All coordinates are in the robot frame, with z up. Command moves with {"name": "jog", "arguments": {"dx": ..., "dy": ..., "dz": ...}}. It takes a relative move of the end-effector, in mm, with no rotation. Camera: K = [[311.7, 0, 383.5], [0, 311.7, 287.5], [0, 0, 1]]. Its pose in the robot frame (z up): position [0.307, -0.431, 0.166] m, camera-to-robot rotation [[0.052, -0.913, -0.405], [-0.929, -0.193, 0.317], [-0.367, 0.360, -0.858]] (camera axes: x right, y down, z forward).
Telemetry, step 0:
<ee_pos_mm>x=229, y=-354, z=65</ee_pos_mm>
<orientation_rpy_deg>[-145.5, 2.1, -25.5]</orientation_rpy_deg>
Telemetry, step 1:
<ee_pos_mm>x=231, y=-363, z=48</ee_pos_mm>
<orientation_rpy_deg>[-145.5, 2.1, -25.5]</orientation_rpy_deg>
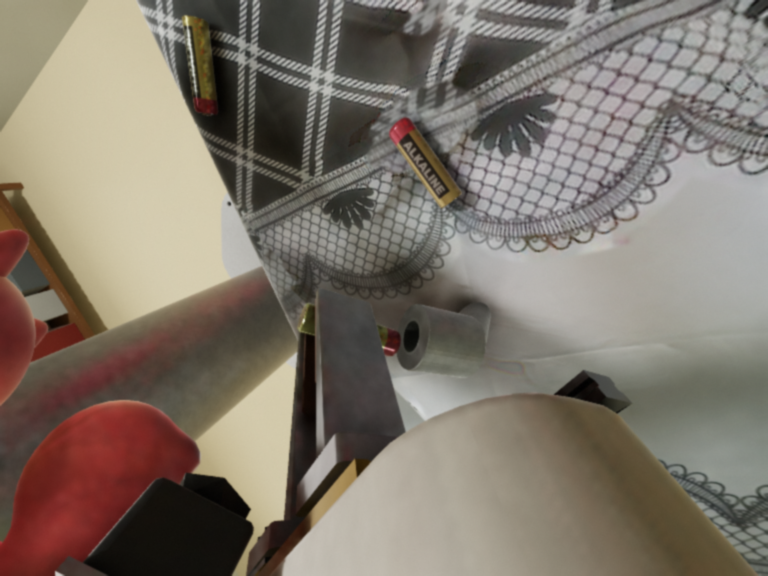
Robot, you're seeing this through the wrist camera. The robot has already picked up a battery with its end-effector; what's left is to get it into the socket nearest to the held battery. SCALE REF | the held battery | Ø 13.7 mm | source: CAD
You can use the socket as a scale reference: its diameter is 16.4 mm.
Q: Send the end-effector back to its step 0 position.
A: {"name": "jog", "arguments": {"dx": -2, "dy": 9, "dz": 17}}
